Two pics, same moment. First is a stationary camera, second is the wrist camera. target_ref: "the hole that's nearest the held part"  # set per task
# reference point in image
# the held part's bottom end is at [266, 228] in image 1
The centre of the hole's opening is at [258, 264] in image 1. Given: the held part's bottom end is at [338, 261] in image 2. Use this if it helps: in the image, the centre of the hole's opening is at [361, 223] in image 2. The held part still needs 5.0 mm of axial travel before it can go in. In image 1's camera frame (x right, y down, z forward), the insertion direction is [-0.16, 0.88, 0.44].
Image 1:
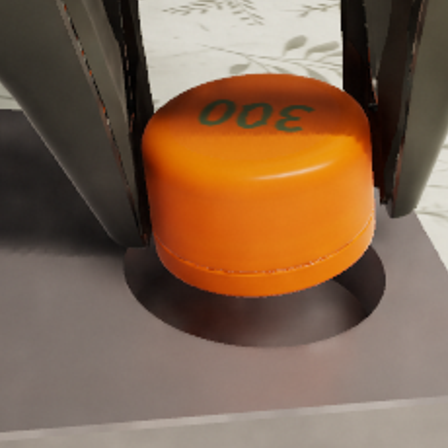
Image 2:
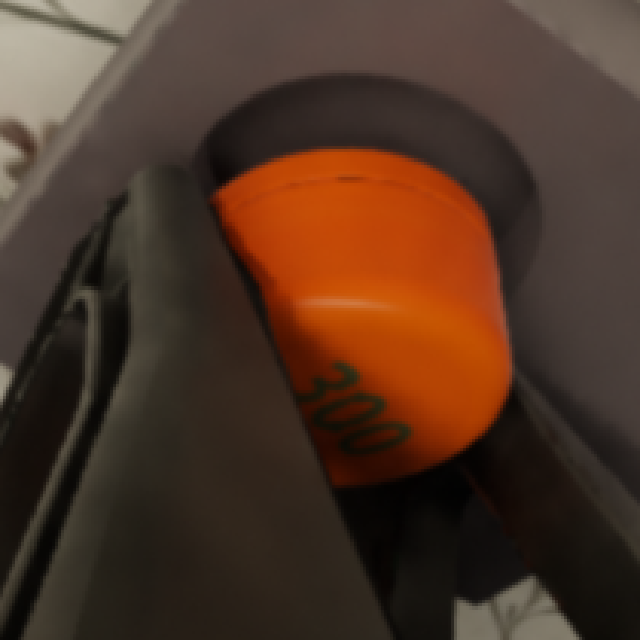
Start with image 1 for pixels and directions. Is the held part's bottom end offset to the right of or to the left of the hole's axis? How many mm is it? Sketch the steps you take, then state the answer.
Leading end at [266, 228], hole at [258, 264]
Gap along the axis ≈ 5.0 mm
Pushed straight in, it lands at [263, 257]
Its miss has a component of 4.2 px to the right
Scale that way ≈ 7.16 px/mm
Offset = 4.2 / 7.16 = 0.6 mm
Answer: right, 0.6 mm
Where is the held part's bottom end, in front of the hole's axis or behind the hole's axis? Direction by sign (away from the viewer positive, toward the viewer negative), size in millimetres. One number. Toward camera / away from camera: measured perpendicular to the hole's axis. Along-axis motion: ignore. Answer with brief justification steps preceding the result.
Image 1: leading end at [266, 228], hole at [258, 264]
Image 2: leading end at [338, 261], hole at [361, 223]
Let g be the gap along the axis, d the offset away from image 1's camera, and s the offset to the right in image 1
s ≈ 0.6 mm
In image 1 it looks 5.2 mm out along the axis: 0.83 g + 0.56 d = 5.2
In image 2 it looks -1.7 mm across the axis (right is positive): -0.67 d - 0.74 s = -1.7
Solving: g = 5.0 mm, d = 1.9 mm
Answer: 1.9
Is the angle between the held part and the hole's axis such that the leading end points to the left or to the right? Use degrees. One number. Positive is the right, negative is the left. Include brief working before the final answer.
Leading end at [266, 228]
10 mm back along its center line: [260, 167]
If it were straight, that would be at [273, 165]
The difference has a component of 12.5 px to the left
At about 7.51 px/mm, that's 12.5 / 7.51 = 1.7 mm
Its tail end leans asin(1.7 / 10) = 10° that way, so its leading end points to the right
Answer: 10
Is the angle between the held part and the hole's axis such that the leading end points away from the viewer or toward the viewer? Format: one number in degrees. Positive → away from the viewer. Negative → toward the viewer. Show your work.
If it were straight, the held part would be seen about 58° from end-on
It's seen about 55° from end-on
Its tail end leans 58 - 55 = 3° toward the viewer, so its leading end points away from the viewer
Answer: 3
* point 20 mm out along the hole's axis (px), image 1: [272, 137]
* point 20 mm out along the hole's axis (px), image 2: [338, 371]
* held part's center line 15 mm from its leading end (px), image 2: [346, 384]
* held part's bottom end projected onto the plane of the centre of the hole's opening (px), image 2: [343, 228]
